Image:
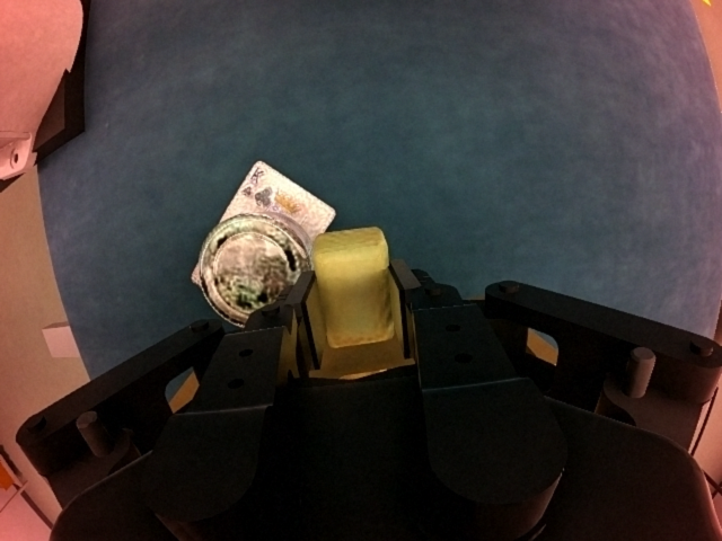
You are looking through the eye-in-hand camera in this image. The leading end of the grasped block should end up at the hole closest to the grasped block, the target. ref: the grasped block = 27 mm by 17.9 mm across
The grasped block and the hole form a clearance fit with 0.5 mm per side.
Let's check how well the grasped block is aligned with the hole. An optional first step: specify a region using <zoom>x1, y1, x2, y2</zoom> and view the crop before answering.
<zoom>210, 170, 470, 430</zoom>
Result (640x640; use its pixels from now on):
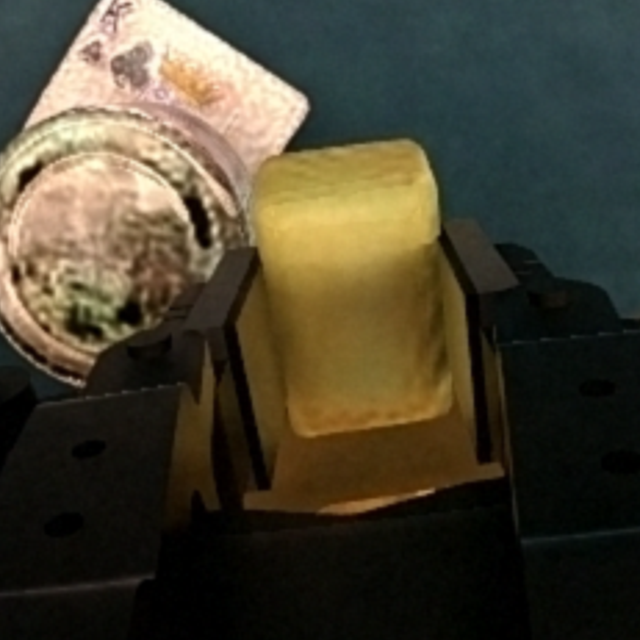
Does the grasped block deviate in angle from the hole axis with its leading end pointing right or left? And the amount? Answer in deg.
0 degrees
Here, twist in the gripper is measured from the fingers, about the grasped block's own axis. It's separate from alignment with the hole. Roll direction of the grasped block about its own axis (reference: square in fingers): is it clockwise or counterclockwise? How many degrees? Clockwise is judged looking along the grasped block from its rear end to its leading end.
1 degree counterclockwise
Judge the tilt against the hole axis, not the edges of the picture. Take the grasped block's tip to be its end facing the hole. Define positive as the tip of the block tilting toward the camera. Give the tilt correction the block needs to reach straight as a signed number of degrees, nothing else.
10
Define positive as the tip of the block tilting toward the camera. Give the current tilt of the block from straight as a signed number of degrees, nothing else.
-10
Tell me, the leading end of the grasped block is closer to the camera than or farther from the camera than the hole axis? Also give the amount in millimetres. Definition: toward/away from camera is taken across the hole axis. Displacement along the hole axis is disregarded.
11.8 mm farther
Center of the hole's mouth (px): (394, 526)
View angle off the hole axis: 56 degrees
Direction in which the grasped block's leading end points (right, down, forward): [0.12, 0.91, 0.39]
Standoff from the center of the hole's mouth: 16.0 mm
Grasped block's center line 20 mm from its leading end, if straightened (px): (356, 293)
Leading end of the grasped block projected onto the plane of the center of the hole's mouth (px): (386, 489)
